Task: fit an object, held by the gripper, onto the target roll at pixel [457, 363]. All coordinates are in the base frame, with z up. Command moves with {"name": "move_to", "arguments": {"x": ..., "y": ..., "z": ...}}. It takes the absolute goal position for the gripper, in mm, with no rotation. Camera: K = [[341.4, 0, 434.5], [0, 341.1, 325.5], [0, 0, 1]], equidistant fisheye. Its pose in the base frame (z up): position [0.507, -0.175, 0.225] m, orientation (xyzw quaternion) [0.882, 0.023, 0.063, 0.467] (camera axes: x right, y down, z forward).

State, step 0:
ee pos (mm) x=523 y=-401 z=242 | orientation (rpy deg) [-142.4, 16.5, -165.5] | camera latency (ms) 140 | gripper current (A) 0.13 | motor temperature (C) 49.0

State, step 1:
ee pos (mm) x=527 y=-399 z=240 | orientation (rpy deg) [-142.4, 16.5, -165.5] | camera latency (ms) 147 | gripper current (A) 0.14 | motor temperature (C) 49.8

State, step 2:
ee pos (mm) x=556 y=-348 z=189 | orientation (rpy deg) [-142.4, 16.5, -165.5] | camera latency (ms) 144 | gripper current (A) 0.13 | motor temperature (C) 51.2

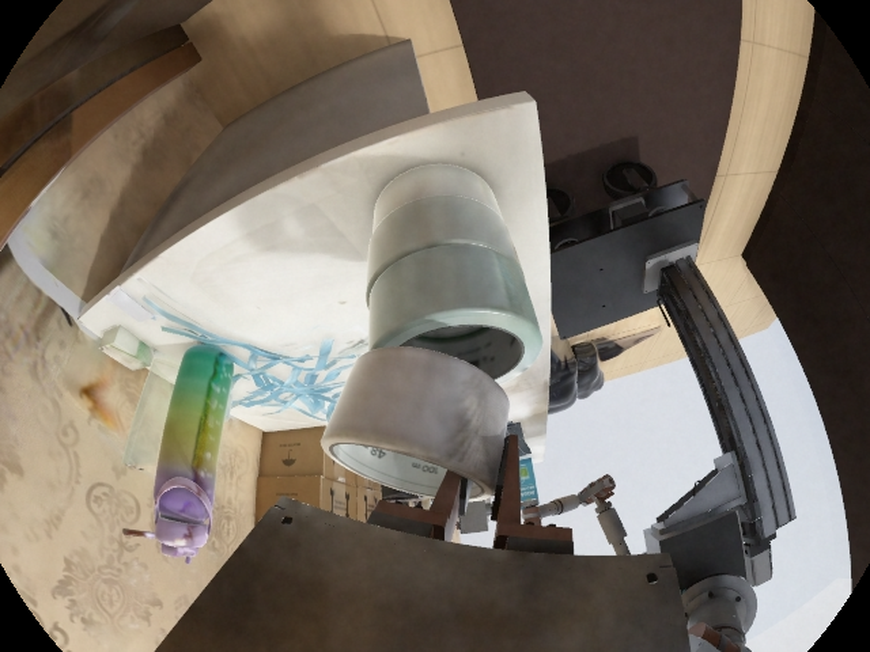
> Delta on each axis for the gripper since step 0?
x=33 y=53 z=-53
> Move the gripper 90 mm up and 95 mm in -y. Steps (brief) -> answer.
Now at x=556 y=-348 z=189
Move by x=0 y=-95 z=90
x: 556 + 0 = 556
y: -348 - 95 = -443
z: 189 + 90 = 279
Answer: {"name": "move_to", "arguments": {"x": 556, "y": -443, "z": 279}}
